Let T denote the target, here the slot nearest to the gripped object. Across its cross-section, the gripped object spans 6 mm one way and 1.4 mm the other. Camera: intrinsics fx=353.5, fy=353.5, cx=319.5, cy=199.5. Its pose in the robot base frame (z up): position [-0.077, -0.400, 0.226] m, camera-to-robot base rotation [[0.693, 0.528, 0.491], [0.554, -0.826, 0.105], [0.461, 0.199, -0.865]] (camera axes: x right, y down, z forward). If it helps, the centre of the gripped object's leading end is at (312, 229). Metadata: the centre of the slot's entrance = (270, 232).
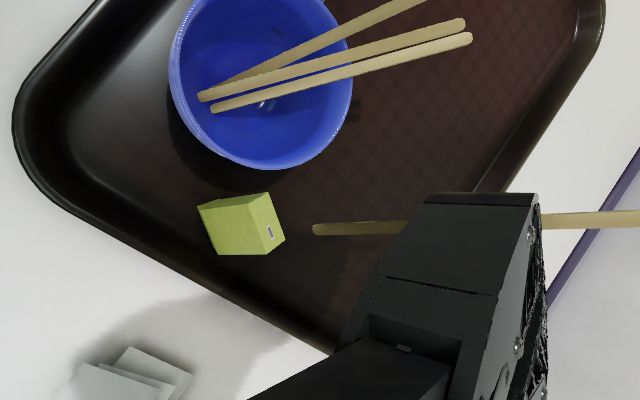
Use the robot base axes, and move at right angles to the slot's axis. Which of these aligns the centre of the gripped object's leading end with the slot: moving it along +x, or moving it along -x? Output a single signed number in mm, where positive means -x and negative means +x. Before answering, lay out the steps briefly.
Move toward the bottom of the picture ≈ 0.1 mm, along [0.53, -0.80, 0.30]
Move to the far side ≈ 1.8 mm, along [0.82, 0.39, -0.41]
x: 0.1 × 0.53 + 1.8 × 0.82 = 1.5 mm
Answer: -1.5
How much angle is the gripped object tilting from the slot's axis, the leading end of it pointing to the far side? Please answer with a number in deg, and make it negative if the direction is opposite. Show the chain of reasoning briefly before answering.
If it were straight, the gripped object would be seen about 52° from end-on
It's seen about 58° from end-on
Its rear end leans 58 - 52 = 6° to the far side, so its leading end points to the near side
Answer: -6
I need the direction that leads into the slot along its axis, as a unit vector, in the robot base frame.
[-0.21, -0.46, -0.86]
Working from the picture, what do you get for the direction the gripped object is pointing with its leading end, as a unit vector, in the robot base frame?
[-0.31, -0.48, -0.82]
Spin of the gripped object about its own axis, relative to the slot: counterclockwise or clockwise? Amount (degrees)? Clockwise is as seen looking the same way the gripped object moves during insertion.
Unclear from this view: probably between 17° clockwise and 14° counterclockwise. A closer look or another angle would help.
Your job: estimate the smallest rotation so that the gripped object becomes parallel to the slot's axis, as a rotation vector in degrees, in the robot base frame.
[2, -6, 2]
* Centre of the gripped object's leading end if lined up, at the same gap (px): (315, 229)
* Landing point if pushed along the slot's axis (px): (268, 232)
